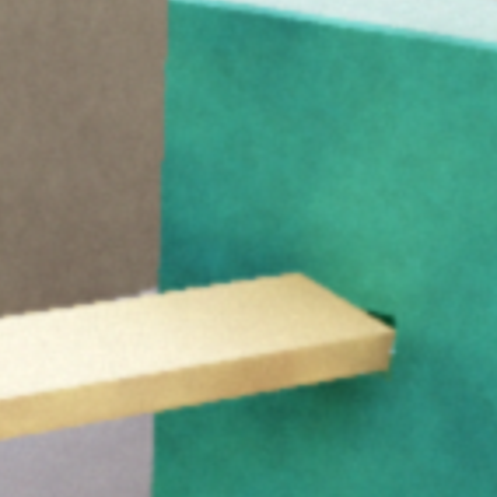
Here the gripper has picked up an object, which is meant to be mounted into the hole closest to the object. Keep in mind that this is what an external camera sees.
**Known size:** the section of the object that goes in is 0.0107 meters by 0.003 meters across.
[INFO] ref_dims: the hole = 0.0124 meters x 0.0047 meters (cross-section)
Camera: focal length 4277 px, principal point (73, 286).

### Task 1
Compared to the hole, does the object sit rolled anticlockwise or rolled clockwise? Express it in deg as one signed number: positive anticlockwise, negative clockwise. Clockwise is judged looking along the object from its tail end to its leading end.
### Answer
-14
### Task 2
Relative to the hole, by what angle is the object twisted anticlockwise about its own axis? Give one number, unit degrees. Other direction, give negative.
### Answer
-14
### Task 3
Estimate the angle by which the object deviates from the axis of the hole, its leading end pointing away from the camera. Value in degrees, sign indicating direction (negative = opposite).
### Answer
-1
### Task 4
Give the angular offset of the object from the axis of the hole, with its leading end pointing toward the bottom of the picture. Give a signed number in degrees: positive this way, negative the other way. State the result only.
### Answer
0
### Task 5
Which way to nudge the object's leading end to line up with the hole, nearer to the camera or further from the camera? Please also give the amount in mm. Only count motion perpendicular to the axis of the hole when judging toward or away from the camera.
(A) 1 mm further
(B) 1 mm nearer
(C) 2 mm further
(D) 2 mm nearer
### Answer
C
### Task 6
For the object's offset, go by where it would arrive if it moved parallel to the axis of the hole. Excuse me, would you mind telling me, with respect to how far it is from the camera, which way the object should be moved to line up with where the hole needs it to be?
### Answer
Farther from the camera
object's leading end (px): (346, 320)
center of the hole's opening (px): (329, 334)
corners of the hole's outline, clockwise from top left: (268, 288), (395, 316), (392, 381), (266, 352)
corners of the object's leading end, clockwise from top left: (299, 272), (402, 330), (393, 368), (290, 310)
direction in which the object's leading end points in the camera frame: [0.73, -0.11, 0.67]
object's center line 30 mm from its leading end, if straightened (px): (39, 371)
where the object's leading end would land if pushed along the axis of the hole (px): (351, 319)
